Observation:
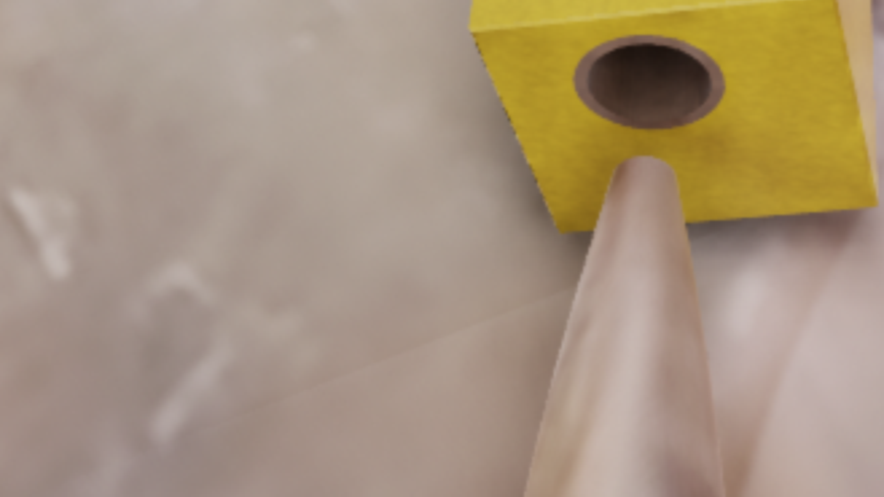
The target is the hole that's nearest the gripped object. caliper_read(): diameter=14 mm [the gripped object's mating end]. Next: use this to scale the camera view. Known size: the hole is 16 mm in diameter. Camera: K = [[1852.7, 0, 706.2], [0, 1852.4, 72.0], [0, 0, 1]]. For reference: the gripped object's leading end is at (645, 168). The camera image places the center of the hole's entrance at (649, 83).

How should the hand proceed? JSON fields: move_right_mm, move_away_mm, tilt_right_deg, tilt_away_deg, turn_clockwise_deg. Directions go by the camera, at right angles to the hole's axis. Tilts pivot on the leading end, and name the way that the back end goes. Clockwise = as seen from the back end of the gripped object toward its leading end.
{"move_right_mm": -0.1, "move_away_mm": -9.7, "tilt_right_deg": 0, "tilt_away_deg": 9, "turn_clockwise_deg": 0}
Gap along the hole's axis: 6 mm
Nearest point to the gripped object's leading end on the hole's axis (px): (646, 123)
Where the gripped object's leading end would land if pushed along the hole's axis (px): (647, 129)
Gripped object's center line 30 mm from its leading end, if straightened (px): (632, 370)
